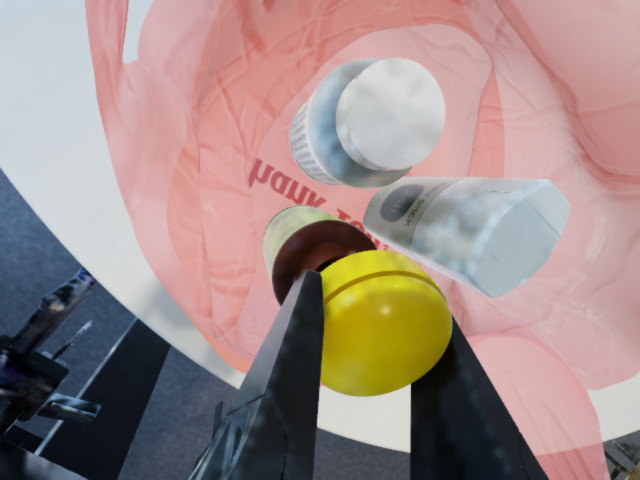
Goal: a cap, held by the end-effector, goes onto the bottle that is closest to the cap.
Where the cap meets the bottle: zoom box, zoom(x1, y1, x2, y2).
zoom(280, 140, 530, 390)
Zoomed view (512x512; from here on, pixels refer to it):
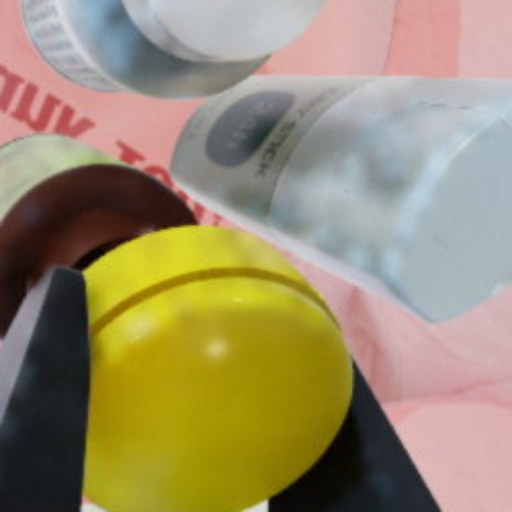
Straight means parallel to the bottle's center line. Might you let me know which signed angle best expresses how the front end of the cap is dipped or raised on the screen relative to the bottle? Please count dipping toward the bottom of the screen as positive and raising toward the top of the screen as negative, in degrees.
-17°
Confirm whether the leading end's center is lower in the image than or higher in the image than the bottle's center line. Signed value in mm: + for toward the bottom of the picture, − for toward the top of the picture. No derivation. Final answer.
-5.4
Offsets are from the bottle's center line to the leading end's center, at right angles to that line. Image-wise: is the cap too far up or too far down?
Too far up
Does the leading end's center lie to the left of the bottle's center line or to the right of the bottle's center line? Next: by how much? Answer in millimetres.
1.5 mm left
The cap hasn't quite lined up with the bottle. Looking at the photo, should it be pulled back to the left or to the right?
It should be pulled back to the right.
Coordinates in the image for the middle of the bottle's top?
(134, 320)
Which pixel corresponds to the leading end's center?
(175, 347)
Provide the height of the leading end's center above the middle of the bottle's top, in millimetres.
26.3
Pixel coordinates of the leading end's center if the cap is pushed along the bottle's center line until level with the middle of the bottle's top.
(126, 291)
